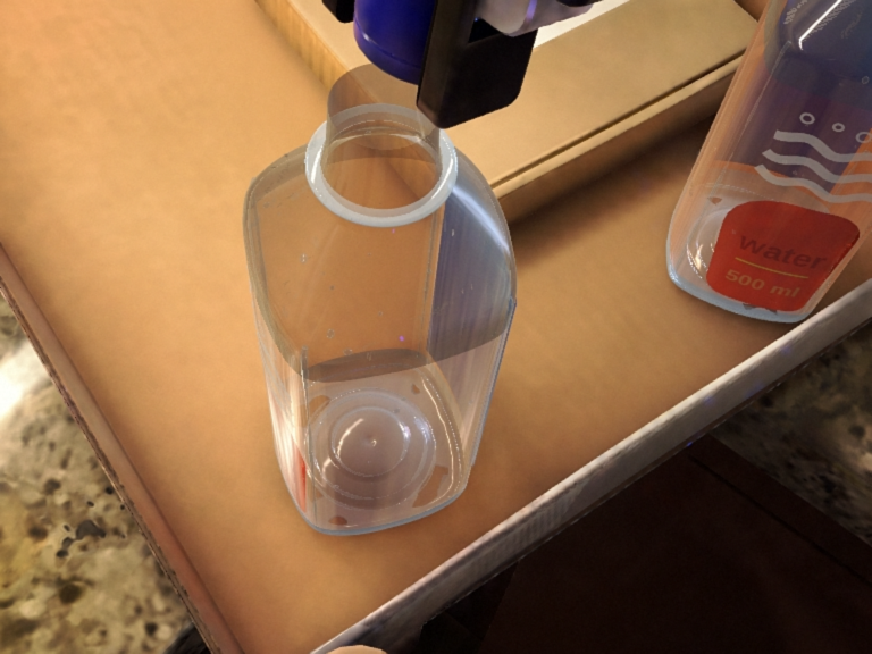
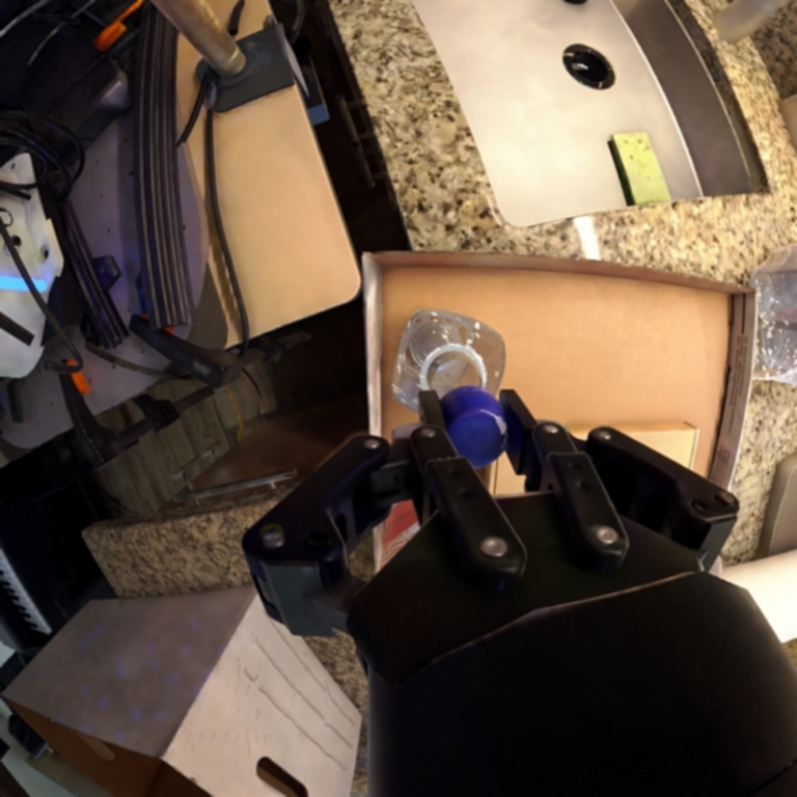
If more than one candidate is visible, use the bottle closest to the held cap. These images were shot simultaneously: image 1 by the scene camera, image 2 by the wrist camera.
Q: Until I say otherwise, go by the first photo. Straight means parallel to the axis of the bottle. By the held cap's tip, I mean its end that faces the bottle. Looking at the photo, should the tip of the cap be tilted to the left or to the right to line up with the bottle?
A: To the right.
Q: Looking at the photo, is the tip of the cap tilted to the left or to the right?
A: To the left.
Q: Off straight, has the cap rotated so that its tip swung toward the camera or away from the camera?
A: Toward the camera
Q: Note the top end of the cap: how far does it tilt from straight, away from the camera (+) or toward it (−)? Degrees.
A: 11.5°
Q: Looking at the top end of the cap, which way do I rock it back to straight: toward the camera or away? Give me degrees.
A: Toward the camera, 11.5°
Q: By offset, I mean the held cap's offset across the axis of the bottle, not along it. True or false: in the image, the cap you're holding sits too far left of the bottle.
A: False
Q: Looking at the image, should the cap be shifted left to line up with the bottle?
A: Yes
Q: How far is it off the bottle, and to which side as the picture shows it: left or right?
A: 7.3 mm to the right
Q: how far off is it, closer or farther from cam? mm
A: farther, 9.8 mm
